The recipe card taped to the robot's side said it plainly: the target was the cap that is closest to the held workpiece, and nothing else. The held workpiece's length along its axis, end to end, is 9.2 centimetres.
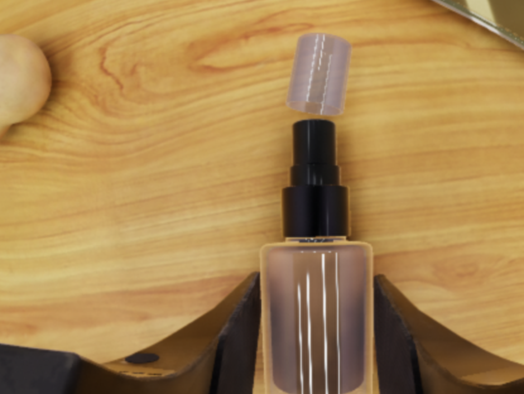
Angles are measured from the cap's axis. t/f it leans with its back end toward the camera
true
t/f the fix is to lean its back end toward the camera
false
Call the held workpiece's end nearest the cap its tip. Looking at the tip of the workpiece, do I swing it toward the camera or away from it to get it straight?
Toward
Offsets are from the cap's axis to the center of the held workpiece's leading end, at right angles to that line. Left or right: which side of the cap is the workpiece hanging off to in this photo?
right
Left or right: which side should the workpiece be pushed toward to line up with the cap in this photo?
left
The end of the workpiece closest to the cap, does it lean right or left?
It leans left.
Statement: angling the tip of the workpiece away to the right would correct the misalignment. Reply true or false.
true
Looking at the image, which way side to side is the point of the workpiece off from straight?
Left
